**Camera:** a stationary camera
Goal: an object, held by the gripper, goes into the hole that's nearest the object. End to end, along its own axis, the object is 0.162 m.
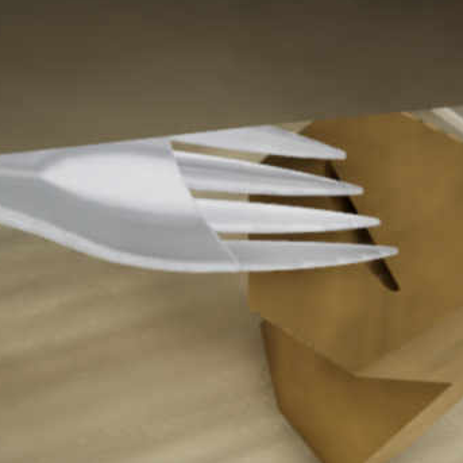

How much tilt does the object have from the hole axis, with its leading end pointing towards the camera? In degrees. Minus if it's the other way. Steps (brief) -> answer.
Leading end at (371, 204)
50 mm back along its center line: (97, 182)
If it were straight, that would be at (171, 134)
The difference has a component of 63.8 px farther from the camera
At about 7.17 px/mm, that's 63.8 / 7.17 = 8.9 mm
Its tail end leans asin(8.9 / 50) = 10° that way, so its leading end points closer to the camera
=> 10
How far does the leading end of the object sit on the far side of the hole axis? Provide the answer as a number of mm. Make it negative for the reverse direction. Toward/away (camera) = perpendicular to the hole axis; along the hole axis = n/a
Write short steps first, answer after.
Leading end at (371, 204), hole at (354, 229)
Gap along the axis ≈ 3.3 mm
Pushed straight in, it lands at (380, 208)
Its miss has a component of 18.1 px closer to the camera
Scale that way ≈ 6.02 px/mm
Offset = 18.1 / 6.02 = 3.0 mm
=> -3.0
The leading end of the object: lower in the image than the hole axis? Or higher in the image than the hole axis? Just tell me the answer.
higher
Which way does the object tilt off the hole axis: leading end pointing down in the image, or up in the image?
up
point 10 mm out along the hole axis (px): (323, 220)
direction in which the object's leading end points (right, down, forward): [0.64, 0.01, 0.77]
